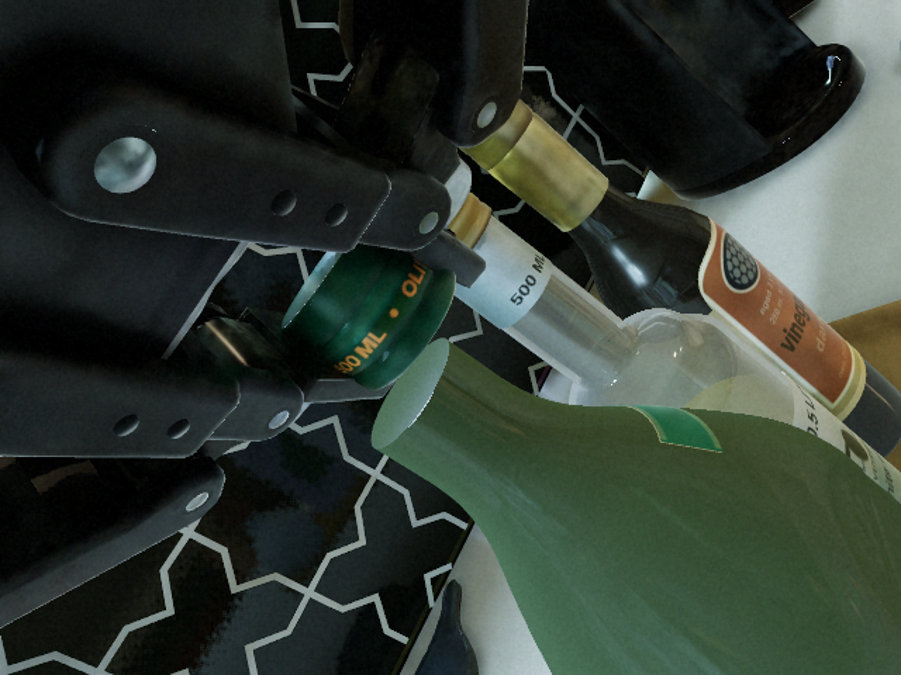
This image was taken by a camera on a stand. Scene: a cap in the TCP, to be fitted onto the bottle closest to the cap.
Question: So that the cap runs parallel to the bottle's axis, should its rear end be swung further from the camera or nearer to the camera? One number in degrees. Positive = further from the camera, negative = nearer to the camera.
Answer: 2

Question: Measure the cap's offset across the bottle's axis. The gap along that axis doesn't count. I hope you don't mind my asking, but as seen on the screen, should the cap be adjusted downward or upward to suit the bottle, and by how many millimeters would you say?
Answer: Downward, 10.7 mm

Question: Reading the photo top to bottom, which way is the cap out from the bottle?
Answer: Toward the top

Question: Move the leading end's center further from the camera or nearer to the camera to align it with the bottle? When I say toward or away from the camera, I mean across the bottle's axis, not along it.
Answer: Nearer

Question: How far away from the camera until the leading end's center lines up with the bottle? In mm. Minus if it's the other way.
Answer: -12.5
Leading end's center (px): (413, 331)
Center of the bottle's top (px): (409, 391)
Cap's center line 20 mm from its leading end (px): (335, 276)
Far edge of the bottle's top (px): (396, 380)
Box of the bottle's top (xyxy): [371, 337, 448, 449]
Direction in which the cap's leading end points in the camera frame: [0.77, 0.55, 0.32]
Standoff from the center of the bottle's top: 3.1 mm
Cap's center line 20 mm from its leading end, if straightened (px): (334, 277)
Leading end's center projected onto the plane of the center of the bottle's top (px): (424, 339)
